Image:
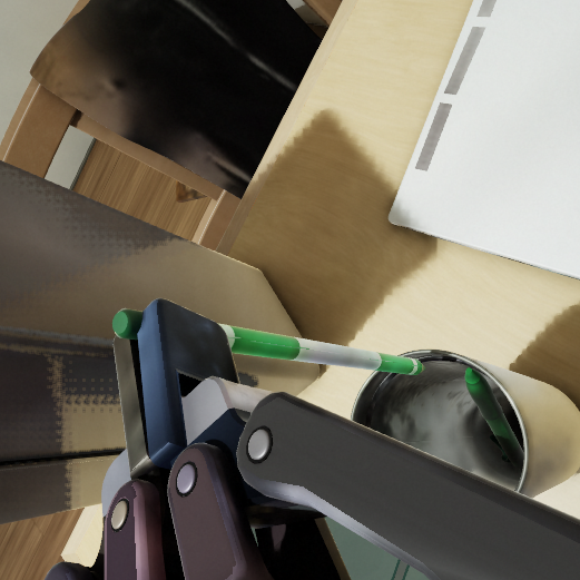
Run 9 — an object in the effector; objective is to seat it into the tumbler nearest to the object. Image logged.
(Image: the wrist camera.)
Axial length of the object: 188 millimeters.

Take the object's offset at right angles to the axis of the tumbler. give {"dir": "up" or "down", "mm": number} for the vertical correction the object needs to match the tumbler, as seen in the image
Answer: {"dir": "down", "mm": 31}
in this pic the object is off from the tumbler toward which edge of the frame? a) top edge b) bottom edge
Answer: a
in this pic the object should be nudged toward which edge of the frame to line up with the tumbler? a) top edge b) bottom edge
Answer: b
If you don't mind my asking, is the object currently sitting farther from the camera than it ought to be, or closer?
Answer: farther
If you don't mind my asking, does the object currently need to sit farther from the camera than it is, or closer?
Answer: closer
